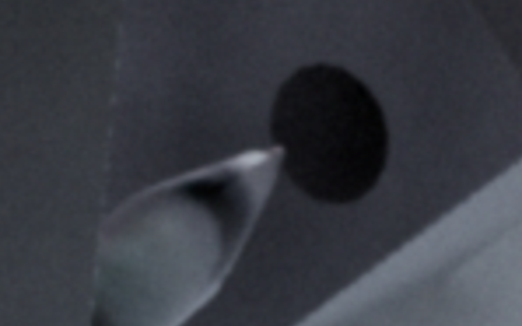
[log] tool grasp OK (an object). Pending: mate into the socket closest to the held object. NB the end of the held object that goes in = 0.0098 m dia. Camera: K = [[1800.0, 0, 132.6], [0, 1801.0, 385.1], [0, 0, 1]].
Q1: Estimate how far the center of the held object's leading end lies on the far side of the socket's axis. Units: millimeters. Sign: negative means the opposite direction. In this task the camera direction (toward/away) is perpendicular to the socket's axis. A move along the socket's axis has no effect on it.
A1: 0

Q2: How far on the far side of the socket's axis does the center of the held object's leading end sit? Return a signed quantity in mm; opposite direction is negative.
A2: 0

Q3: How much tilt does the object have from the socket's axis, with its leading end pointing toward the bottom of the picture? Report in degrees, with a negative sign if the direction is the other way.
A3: -12

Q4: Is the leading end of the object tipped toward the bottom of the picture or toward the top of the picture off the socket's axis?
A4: up

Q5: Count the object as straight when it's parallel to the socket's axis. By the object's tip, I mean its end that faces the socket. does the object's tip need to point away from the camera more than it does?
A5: no

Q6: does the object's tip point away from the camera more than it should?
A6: yes

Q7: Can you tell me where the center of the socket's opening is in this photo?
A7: [328, 134]

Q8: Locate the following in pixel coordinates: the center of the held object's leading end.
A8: [280, 151]

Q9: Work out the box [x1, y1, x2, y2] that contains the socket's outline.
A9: [271, 65, 387, 203]

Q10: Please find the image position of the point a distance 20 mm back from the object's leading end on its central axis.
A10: [160, 255]

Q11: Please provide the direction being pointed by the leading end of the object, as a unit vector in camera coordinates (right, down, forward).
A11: [0.52, -0.49, 0.70]

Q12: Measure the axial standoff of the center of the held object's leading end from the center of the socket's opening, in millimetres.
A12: 7 mm

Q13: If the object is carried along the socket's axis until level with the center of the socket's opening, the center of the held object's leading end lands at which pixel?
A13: [330, 132]

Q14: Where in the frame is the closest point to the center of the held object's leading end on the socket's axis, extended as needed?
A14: [278, 154]

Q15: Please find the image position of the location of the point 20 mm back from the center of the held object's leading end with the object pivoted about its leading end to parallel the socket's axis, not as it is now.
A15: [125, 211]
